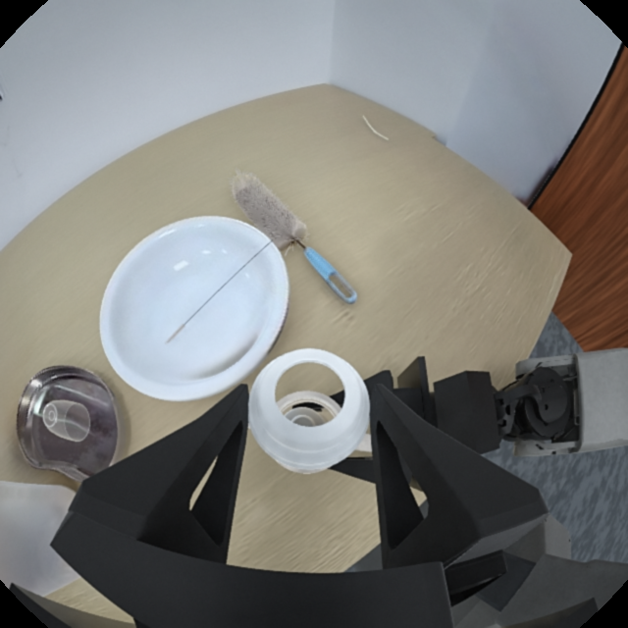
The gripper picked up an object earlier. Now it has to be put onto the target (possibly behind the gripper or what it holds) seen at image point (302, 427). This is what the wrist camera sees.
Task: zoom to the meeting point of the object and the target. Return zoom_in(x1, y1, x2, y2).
zoom_in(250, 300, 450, 500)
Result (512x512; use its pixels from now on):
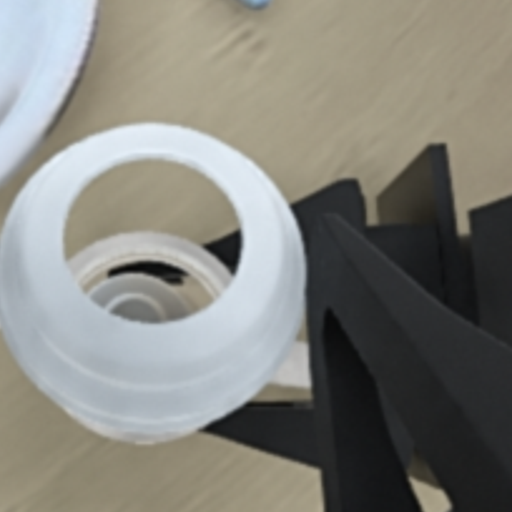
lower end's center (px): [150, 280]
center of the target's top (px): [134, 324]
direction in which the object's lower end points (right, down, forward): [-0.04, 0.57, 0.82]
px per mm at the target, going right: 5.6
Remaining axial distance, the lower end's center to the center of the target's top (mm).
Unclear from nearly end-on: roughly 1 to 15 mm. A side view would help.
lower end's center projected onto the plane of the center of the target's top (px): [148, 286]
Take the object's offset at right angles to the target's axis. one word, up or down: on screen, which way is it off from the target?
up
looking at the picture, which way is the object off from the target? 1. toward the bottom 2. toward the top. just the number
2
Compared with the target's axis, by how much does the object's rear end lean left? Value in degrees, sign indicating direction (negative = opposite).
0.2
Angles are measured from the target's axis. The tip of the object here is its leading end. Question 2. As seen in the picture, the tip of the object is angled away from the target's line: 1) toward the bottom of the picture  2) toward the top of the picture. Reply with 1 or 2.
1
